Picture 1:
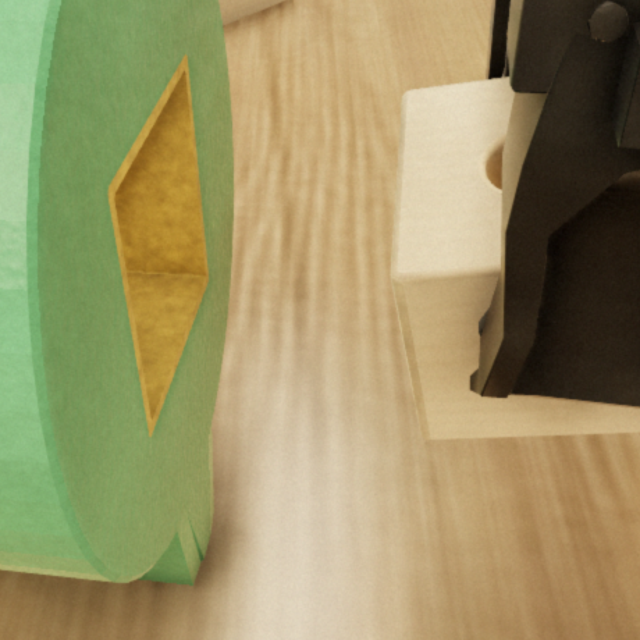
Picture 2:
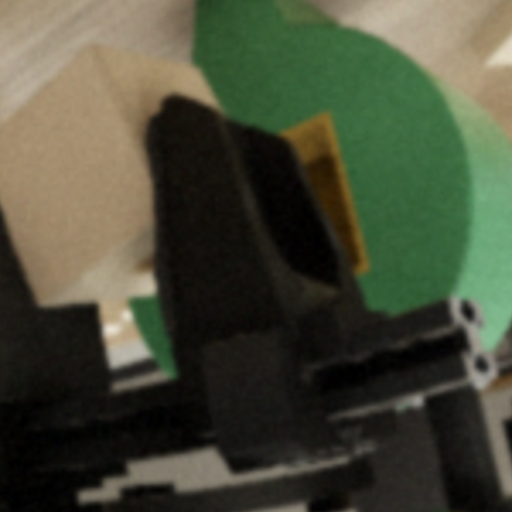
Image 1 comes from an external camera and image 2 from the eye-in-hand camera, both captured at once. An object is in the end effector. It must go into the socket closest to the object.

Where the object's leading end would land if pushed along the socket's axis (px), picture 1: [172, 257]
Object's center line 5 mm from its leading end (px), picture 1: [451, 266]
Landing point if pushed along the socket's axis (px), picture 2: [267, 208]
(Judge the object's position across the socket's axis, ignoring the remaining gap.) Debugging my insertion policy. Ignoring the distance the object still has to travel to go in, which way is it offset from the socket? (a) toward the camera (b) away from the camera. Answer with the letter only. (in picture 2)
b
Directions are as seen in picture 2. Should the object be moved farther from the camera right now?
No
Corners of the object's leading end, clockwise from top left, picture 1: [399, 88], [425, 263], [420, 442], [388, 279]
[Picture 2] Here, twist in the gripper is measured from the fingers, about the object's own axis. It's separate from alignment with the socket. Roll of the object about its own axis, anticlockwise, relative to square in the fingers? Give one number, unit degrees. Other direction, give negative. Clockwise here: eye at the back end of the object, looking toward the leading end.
14
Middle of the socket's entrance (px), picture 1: [168, 244]
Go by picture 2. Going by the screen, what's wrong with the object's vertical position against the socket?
It's high
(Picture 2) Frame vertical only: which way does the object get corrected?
Toward the bottom
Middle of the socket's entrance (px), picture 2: [274, 218]
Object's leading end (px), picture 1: [410, 270]
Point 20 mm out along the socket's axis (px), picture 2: [215, 204]
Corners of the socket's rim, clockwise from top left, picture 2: [198, 175], [324, 120], [361, 265], [223, 312]
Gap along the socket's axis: 30 mm
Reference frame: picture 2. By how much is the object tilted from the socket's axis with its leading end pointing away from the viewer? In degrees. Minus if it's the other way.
5
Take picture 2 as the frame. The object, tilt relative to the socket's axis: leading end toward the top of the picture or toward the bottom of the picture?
Up
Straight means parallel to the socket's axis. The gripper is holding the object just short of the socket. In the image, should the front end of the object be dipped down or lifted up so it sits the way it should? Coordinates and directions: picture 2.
down
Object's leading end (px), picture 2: [176, 183]
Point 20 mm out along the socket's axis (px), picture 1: [328, 252]
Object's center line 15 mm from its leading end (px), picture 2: [122, 181]
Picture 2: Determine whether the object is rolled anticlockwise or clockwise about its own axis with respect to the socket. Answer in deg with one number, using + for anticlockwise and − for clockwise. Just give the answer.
13
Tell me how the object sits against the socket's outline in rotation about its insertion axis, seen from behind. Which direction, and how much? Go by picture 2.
Counterclockwise, 13 degrees
